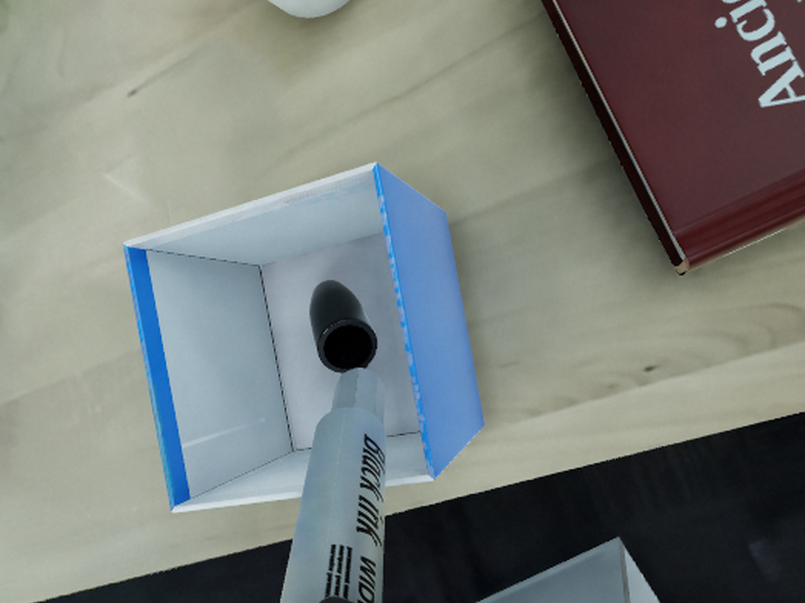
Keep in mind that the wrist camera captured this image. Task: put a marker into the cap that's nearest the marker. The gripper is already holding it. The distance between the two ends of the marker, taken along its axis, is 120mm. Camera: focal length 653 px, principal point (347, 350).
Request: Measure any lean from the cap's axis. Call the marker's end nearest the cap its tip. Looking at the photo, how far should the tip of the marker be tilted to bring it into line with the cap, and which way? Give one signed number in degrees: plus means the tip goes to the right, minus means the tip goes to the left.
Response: -13°

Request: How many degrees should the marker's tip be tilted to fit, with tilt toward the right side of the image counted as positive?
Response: -13°

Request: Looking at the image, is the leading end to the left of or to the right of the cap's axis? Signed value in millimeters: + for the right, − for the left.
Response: -0.7

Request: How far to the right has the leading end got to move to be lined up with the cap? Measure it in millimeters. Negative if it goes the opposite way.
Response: 0.7

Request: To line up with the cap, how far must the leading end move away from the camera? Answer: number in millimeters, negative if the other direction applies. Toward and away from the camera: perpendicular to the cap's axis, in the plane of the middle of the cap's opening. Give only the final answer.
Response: -1.6

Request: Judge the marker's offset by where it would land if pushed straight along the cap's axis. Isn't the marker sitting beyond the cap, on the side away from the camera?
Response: Yes

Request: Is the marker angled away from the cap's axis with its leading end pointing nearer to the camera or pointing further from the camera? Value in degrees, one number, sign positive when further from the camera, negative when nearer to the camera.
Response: 4

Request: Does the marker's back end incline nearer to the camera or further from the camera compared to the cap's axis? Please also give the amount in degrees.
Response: nearer, 4°
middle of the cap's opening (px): (348, 347)
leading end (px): (360, 389)
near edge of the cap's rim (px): (340, 326)
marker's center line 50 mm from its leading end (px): (349, 487)
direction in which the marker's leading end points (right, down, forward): [0.07, -0.46, 0.89]
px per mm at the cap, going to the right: 2.8
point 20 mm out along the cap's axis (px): (357, 374)
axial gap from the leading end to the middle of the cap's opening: 26.7 mm
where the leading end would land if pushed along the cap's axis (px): (347, 351)
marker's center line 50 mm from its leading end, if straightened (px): (393, 487)
